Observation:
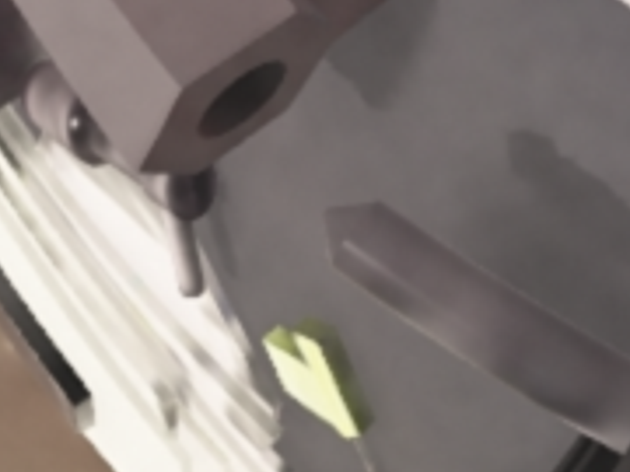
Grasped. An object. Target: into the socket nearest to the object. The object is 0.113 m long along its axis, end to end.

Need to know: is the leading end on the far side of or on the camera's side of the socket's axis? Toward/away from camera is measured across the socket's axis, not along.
Camera's side
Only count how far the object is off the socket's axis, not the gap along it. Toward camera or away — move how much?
3.4 mm away from the camera.
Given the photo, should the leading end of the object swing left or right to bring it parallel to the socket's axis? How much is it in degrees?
Right, 11 deg
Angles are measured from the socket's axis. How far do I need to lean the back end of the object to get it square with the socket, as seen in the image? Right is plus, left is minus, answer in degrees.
-11°
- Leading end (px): (325, 212)
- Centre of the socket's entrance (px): (242, 100)
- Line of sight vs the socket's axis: 71 deg
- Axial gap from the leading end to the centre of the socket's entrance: 14.4 mm
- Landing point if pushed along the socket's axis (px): (225, 99)
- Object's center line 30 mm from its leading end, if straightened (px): (562, 444)
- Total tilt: 11 deg
